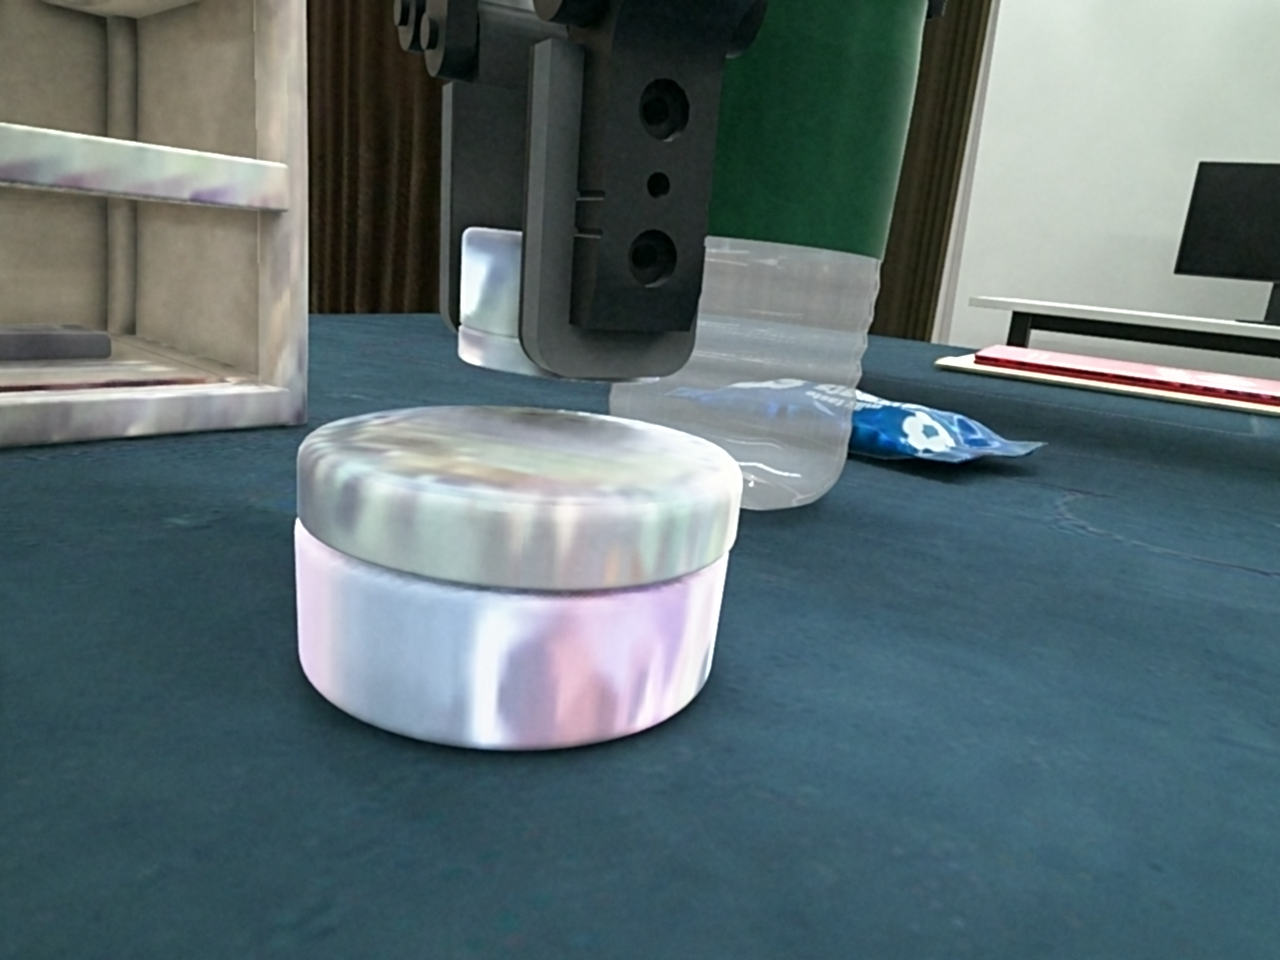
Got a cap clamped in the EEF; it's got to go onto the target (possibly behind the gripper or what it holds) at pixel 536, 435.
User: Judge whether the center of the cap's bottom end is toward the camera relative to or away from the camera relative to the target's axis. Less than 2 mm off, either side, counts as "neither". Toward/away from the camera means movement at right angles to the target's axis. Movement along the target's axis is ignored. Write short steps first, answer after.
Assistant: Lower end at (560, 370), target at (536, 435)
Gap along the axis ≈ 7.8 mm
Pushed straight on, it lands at (556, 423)
Its miss has a component of 13.7 px away from the camera
Scale that way ≈ 1.36 px/mm
Offset = 13.7 / 1.36 = 10.1 mm
Answer: away

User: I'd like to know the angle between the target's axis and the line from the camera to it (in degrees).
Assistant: 78°

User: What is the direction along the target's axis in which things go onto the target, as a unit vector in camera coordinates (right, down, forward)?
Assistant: [-0.09, 0.97, 0.24]

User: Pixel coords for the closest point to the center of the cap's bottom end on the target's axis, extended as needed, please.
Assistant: (539, 378)
